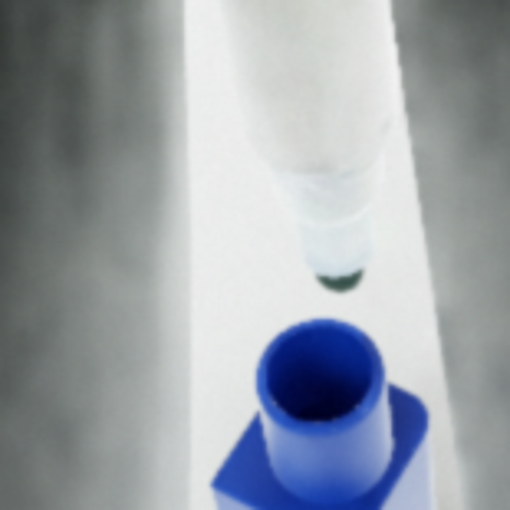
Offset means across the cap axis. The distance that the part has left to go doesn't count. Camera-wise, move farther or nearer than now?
Farther
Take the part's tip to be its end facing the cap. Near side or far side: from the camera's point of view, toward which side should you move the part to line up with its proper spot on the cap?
Far side
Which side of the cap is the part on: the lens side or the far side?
the lens side
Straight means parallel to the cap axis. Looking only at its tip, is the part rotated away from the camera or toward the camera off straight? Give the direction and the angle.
Toward the camera, 5°
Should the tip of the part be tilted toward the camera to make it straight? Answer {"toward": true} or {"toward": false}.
{"toward": false}
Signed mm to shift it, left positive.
2 mm
